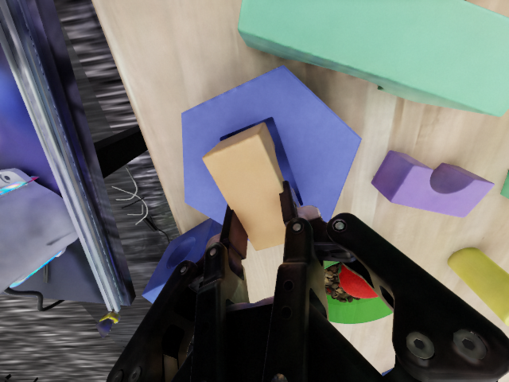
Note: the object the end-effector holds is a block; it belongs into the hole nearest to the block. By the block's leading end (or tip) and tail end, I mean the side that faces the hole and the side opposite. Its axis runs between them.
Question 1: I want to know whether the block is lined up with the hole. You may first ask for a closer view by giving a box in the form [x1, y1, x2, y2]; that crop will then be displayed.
[150, 70, 370, 290]
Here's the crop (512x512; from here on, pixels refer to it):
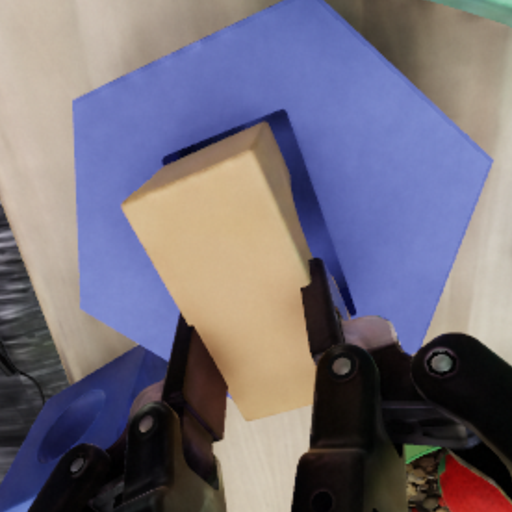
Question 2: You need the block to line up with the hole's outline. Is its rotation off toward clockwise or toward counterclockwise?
It's off toward counterclockwise.
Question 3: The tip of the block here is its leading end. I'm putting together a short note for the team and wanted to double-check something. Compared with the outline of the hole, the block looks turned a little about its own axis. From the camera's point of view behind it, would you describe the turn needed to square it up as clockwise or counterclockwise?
Clockwise
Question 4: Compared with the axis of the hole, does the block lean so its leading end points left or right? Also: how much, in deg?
right, 6°
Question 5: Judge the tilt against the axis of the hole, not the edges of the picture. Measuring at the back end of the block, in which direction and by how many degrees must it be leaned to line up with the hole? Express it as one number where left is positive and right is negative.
-6°
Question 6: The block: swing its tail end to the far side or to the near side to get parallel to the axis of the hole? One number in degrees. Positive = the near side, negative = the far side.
-3
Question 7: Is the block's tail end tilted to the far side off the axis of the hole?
no
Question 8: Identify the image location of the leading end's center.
(261, 247)
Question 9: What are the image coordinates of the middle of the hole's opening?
(267, 242)
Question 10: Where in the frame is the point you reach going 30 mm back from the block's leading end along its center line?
(250, 287)
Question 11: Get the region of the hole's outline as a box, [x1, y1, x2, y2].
[160, 105, 358, 347]
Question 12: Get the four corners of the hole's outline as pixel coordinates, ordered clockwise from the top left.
(160, 158), (284, 105), (358, 314), (253, 347)
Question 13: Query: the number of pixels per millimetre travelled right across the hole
2.8
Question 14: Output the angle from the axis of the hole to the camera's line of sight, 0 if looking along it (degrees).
25°
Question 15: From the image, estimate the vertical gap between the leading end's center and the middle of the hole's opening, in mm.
6.1 mm
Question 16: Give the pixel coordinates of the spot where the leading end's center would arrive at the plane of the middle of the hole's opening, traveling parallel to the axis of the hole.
(261, 240)
